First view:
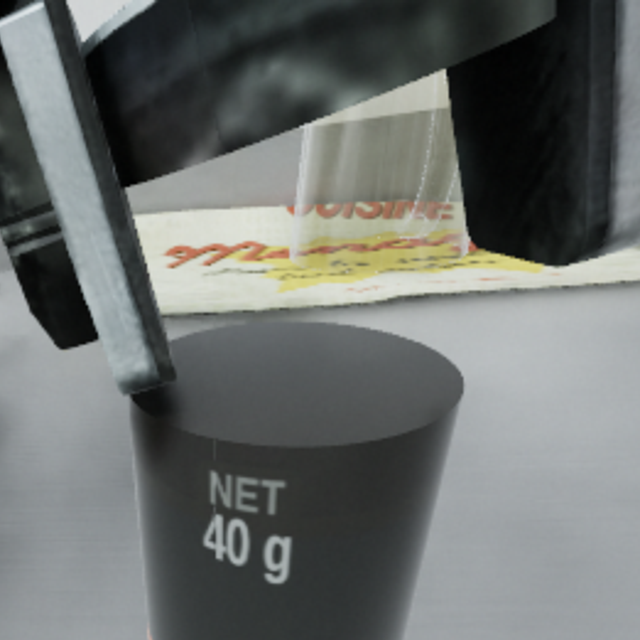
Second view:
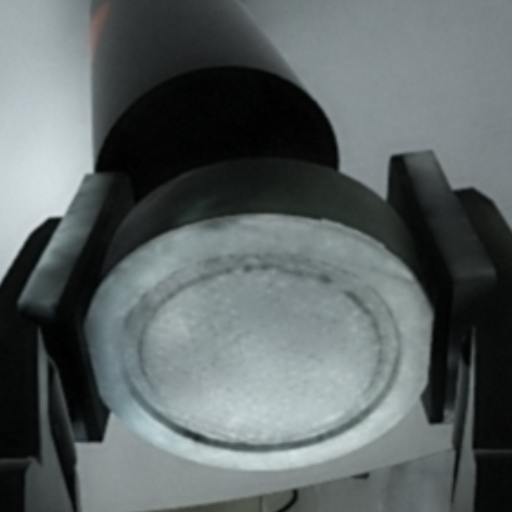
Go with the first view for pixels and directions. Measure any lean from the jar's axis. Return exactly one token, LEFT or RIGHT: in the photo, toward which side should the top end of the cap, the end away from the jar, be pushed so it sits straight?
RIGHT
